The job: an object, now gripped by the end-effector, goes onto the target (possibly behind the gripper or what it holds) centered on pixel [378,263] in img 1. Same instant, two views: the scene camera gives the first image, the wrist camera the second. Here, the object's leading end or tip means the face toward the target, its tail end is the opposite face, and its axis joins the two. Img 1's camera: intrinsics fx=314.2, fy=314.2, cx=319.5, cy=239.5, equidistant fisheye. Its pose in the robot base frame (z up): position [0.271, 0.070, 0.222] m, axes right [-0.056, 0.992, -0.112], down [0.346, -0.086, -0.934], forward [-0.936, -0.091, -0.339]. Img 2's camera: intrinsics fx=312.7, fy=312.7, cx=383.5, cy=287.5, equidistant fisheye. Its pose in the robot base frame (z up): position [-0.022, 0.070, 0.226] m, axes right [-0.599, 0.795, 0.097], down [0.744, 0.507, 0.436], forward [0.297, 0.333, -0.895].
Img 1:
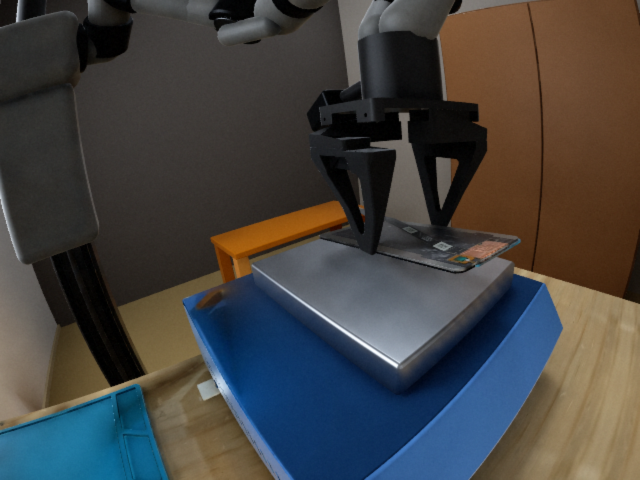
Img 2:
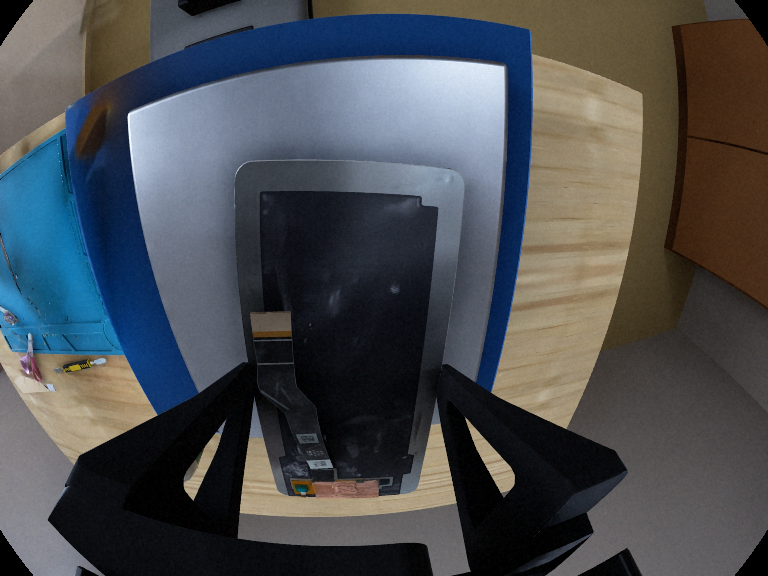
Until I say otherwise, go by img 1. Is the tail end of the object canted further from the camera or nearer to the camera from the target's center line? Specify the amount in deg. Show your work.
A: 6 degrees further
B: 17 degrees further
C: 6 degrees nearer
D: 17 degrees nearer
If it were straight, the object would be seen about 69° from end-on
It's seen about 75° from end-on
Its tail end leans 75 - 69 = 6° further from the camera, so its leading end points nearer to the camera
So: A
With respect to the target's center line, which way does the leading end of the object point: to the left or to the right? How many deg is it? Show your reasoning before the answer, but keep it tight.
Leading end at [407, 239]
20 mm back along its center line: [405, 213]
If it were straight, that would be at [407, 213]
The difference has a component of 1.8 px to the left
At about 1.32 px/mm, that's 1.8 / 1.32 = 1.4 mm
Its tail end leans asin(1.4 / 20) = 4° that way, so its leading end points to the right
So: right, 4 degrees
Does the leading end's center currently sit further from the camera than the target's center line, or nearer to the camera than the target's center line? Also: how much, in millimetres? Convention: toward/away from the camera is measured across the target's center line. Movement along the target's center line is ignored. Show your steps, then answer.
Img 1: leading end at [407, 239], target at [378, 263]
Img 2: leading end at [346, 380], target at [317, 298]
Let g be the gap along the axis, d the offset away from img 1's camera, and s the offset to the right in img 1
s ≈ 24.4 mm
In img 1 it looks 17.6 mm out along the axis: 0.91 g + 0.42 d - 0.02 s = 17.6
In img 2 it looks 29.2 mm out along the axis: 0.47 g - 0.76 d + 0.44 s = 29.2
Solving: g = 24.2 mm, d = -9.3 mm
So: nearer, 9.3 mm
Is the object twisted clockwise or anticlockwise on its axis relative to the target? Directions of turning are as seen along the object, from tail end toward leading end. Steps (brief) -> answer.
Across its leading end, its midline runs from [370, 251] to [438, 228]
Matched to the target, that would run from [373, 252] to [435, 227]
So it's rolled about 5° clockwise
So: clockwise
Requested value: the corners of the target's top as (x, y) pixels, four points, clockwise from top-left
[247, 261], [368, 220], [521, 263], [399, 366]
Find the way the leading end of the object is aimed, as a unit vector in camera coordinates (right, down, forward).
[0.16, 0.96, 0.23]
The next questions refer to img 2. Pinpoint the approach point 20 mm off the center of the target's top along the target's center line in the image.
[312, 324]
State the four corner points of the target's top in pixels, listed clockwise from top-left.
[124, 99], [509, 64], [466, 426], [220, 437]
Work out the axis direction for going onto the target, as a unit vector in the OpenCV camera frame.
[-0.10, -0.44, 0.89]
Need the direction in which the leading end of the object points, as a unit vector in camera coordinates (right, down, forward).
[-0.12, -0.32, 0.94]
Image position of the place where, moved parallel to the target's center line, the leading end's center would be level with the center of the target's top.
[346, 344]
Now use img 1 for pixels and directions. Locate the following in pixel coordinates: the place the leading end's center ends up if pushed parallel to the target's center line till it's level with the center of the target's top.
[408, 267]
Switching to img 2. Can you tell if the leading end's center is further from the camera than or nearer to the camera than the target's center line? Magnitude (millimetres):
further, 21.8 mm
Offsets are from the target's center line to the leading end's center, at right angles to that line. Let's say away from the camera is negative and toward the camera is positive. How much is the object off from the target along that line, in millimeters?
-21.8 mm
